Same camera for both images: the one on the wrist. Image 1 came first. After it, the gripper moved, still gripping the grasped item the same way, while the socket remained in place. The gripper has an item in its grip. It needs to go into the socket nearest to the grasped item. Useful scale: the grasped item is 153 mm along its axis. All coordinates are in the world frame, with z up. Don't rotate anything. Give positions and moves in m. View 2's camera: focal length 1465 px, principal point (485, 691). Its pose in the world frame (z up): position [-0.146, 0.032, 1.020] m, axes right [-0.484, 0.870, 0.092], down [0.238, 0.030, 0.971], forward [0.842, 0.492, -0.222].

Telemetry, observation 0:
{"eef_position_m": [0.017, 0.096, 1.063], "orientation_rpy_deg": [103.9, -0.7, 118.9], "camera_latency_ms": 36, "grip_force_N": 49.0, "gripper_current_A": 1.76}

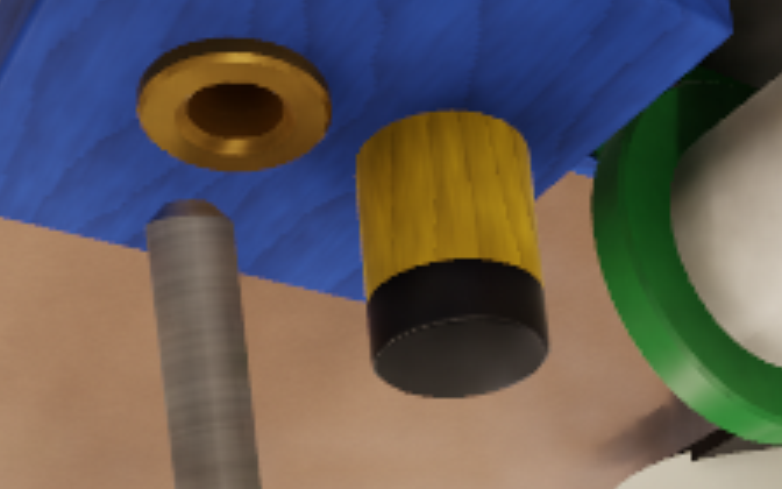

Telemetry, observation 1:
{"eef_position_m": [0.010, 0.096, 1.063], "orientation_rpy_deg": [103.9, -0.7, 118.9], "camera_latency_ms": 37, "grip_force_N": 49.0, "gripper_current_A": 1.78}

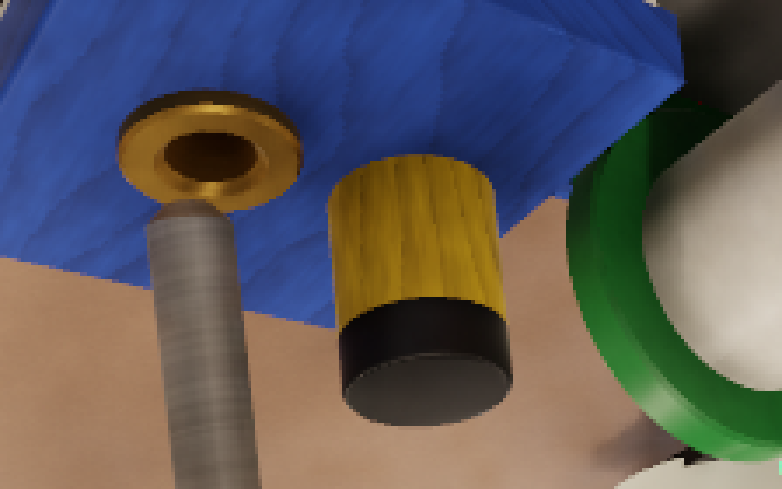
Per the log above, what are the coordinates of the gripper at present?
[0.010, 0.096, 1.063]

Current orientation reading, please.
[103.9, -0.7, 118.9]

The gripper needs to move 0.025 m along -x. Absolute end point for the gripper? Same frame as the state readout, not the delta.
[-0.015, 0.096, 1.063]
